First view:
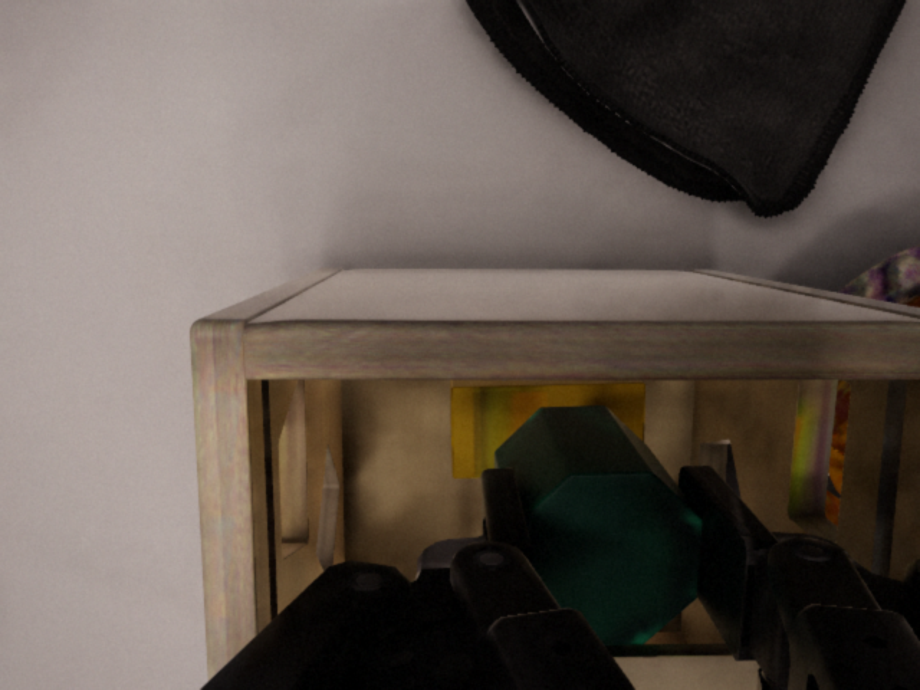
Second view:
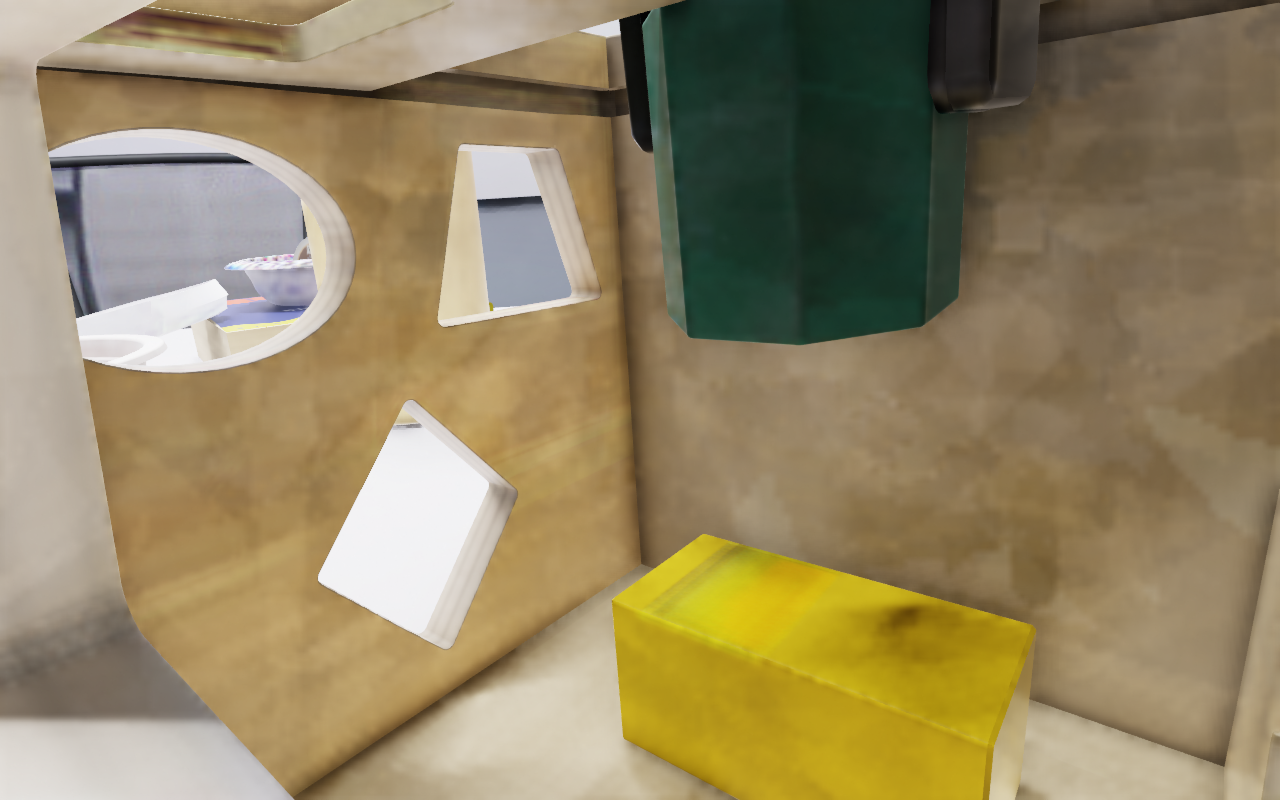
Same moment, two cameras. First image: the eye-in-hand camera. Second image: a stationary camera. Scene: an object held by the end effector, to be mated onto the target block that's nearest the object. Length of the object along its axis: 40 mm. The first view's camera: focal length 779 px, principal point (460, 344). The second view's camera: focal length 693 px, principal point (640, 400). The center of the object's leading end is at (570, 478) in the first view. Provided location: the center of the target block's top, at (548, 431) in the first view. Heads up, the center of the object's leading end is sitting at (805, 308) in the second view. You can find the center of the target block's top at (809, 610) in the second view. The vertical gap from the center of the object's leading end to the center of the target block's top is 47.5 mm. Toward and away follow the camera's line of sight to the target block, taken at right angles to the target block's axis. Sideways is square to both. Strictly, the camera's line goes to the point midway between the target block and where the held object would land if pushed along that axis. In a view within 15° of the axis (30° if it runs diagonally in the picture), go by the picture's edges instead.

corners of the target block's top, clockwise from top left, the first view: (450, 386), (646, 382), (644, 475), (452, 479)
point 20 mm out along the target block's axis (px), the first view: (559, 450)
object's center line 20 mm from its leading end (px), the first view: (585, 515)
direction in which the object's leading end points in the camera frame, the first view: [-0.03, -0.24, 0.97]
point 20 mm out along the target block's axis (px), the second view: (810, 493)
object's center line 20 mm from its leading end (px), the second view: (799, 161)
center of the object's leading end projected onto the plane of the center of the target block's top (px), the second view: (804, 602)
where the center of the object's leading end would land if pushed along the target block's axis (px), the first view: (543, 426)
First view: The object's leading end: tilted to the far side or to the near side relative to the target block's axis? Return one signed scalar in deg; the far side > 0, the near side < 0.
-4
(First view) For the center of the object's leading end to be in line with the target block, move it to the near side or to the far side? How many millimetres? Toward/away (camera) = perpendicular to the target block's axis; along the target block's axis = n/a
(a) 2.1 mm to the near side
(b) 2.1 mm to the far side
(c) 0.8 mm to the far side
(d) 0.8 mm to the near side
b
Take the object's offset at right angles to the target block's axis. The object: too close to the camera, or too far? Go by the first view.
Too close
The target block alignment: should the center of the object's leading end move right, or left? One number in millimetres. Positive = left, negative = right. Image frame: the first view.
-0.7
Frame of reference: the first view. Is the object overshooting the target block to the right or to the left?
left
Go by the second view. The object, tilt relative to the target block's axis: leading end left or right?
right
